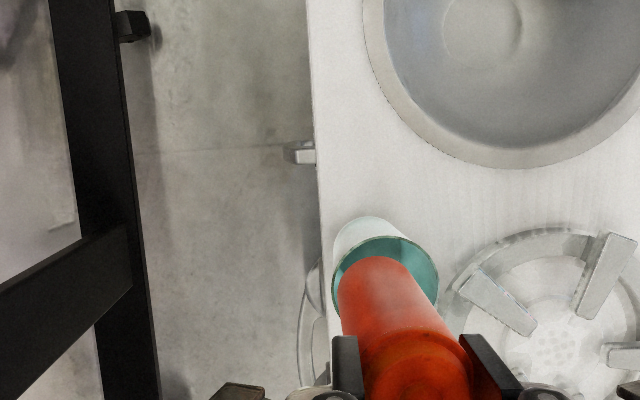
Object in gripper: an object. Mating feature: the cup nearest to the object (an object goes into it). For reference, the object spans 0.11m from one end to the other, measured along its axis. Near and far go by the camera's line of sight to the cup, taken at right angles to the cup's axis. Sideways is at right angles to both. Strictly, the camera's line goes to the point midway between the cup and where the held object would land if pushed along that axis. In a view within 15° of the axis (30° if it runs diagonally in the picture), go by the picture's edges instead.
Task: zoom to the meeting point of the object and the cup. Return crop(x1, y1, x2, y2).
crop(270, 170, 500, 400)
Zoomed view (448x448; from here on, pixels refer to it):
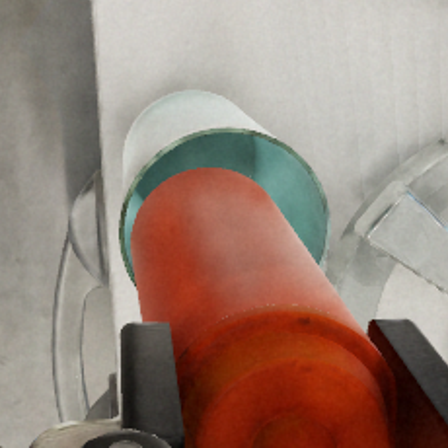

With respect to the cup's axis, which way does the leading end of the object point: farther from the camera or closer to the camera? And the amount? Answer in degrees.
1° farther

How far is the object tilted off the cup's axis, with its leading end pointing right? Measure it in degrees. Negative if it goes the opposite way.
0

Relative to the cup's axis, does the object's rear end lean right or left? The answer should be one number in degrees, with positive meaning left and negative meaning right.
0

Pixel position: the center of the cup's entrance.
(225, 231)

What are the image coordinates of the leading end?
(207, 241)

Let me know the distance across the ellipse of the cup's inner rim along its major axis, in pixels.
203

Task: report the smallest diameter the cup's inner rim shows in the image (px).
193

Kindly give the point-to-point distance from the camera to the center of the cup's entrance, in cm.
24.0 cm

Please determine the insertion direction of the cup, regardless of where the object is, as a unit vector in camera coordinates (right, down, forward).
[-0.02, -0.16, 0.99]

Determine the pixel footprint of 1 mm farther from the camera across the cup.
4.3

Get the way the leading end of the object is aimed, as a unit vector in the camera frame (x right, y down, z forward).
[-0.03, -0.15, 0.99]

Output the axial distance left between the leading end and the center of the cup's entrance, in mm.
1.0

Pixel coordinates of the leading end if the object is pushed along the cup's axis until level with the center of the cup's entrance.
(206, 239)

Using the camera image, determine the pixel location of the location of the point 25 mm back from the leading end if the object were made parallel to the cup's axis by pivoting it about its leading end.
(223, 282)

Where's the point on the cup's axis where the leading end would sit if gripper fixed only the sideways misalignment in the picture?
(226, 233)
